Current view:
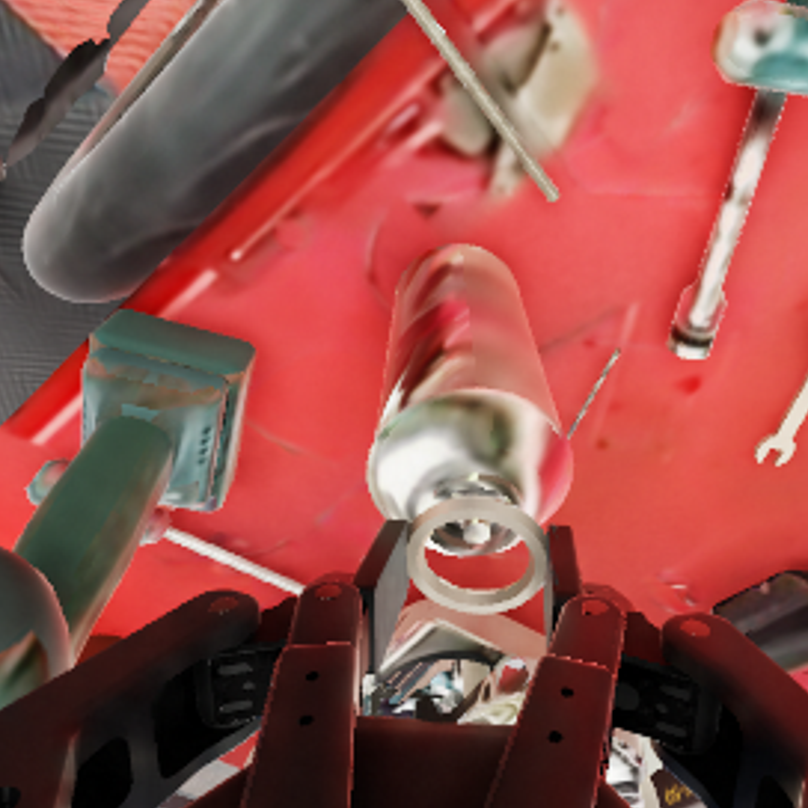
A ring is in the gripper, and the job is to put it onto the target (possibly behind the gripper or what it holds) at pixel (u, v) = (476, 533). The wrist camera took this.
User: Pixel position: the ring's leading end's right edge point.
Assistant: (550,550)

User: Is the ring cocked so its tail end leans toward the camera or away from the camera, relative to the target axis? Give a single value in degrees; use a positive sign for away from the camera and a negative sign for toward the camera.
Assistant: -2.6

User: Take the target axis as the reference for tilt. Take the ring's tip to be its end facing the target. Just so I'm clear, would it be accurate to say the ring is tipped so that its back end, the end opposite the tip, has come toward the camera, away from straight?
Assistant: Yes

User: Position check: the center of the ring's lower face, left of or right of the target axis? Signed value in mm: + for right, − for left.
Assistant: 0.0

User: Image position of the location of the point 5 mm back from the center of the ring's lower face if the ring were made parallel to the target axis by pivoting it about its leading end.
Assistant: (478,563)

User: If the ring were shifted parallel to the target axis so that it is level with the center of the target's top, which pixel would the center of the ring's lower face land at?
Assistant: (476,534)

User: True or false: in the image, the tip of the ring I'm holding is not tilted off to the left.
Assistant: True

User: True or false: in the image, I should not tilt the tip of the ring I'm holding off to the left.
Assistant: False

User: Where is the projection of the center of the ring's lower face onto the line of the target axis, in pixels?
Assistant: (477,548)

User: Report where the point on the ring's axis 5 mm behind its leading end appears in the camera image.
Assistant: (476,563)

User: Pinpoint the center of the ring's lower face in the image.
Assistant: (477,549)

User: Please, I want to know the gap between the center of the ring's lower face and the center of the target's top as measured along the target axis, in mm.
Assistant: 5.8 mm
